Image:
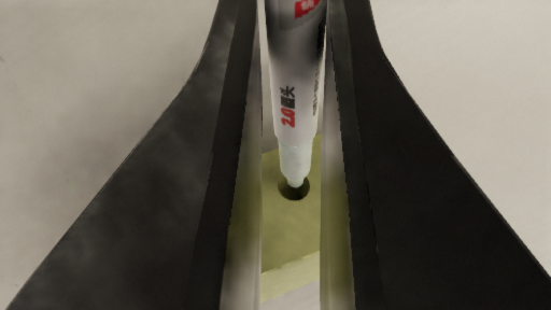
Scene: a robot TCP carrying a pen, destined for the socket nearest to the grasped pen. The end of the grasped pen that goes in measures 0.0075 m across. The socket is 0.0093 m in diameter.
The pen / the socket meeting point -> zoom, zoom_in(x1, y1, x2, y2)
zoom_in(230, 110, 340, 220)
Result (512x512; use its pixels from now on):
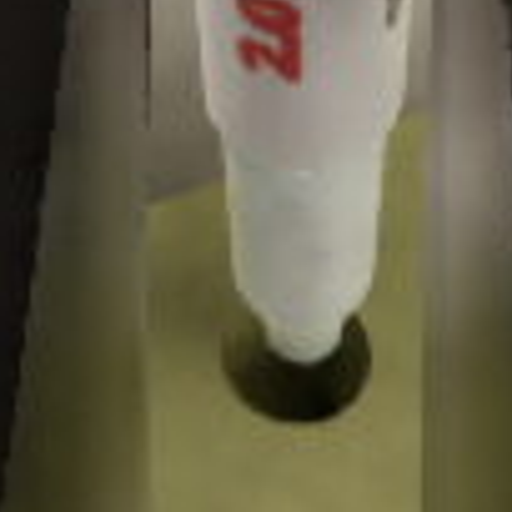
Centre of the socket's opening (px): (295, 353)
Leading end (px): (303, 355)
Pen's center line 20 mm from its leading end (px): (303, 206)
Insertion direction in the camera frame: [-0.10, 0.45, 0.89]
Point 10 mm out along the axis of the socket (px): (317, 282)
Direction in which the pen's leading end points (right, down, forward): [0.03, 0.45, 0.89]
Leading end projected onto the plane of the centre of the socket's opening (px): (301, 360)
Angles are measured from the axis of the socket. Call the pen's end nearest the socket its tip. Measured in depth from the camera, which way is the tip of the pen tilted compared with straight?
Away from the camera
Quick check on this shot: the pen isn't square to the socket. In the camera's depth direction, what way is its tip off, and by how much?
Away from the camera, 2°
